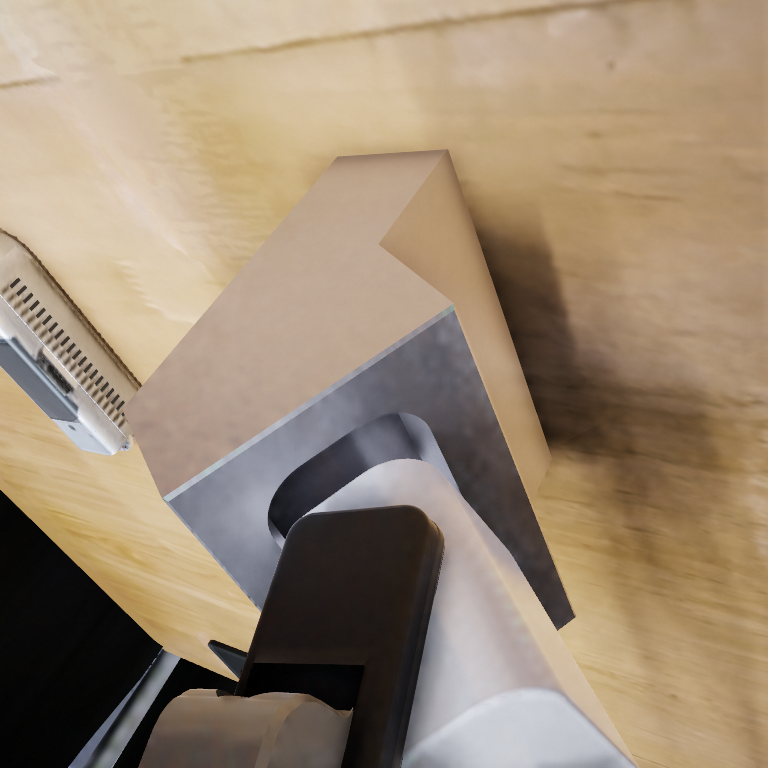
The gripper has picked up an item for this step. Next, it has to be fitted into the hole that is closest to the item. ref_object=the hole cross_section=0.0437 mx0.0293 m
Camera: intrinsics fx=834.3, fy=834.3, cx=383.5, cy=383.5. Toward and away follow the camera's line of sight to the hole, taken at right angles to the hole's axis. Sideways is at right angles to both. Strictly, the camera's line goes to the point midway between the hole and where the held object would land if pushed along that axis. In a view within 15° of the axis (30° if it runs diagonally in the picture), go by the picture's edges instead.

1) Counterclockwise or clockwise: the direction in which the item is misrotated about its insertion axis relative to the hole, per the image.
counterclockwise

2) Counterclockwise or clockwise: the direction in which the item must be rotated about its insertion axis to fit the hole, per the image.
clockwise

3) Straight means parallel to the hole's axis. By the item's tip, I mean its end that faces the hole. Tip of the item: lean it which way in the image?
Left

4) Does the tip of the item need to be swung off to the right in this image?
No.

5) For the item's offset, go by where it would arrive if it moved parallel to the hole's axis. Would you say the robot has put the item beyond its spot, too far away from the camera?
Yes

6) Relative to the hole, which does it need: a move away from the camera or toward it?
toward

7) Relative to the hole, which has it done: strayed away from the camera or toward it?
away
